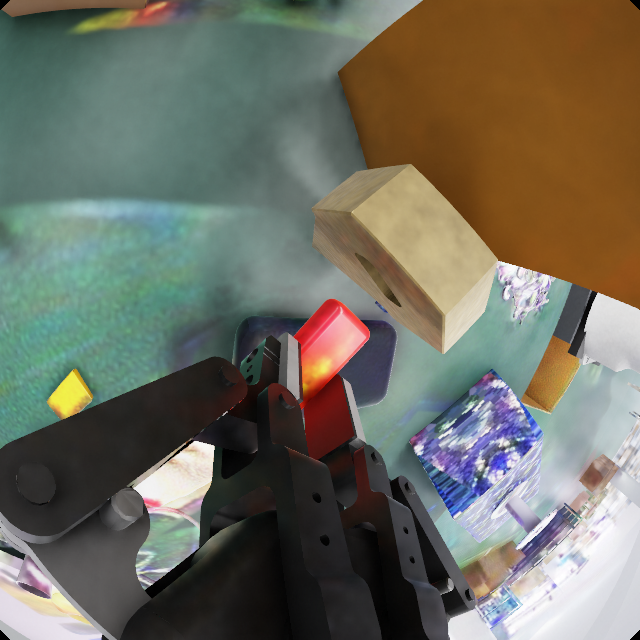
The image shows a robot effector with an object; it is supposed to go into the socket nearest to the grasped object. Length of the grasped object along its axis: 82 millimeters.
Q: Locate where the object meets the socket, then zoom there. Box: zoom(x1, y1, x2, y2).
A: zoom(260, 170, 470, 380)
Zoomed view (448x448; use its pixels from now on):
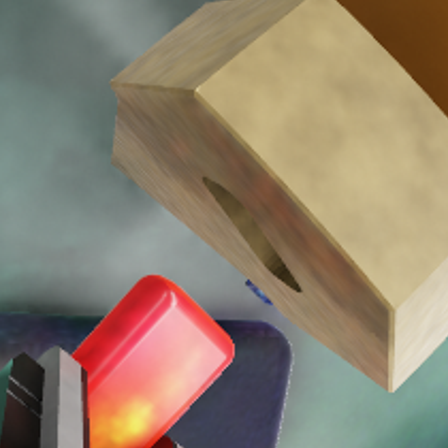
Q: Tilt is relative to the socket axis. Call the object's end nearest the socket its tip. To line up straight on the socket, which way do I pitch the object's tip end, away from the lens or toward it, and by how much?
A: Away from the lens, 3°
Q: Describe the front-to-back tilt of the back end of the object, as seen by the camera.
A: Leaning away from the camera
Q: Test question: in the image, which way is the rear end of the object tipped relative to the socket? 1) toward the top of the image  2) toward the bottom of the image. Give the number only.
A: 2
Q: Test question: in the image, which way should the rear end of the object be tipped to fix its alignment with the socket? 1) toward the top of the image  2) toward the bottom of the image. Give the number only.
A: 1
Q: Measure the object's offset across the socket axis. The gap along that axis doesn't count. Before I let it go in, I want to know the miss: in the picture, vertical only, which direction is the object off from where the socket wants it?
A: Down
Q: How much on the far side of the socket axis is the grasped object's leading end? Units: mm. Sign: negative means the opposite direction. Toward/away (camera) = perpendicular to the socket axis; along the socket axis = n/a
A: -2
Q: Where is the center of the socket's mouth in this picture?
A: (253,236)
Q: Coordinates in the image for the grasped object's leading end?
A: (200,307)
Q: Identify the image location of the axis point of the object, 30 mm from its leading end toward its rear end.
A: (96,420)
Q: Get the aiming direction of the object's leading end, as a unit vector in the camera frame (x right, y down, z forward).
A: [0.67, -0.74, -0.05]
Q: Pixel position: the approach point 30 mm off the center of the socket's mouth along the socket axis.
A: (141,337)
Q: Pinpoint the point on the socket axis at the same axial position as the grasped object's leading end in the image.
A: (188,295)
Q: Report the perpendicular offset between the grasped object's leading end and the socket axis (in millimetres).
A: 4 mm
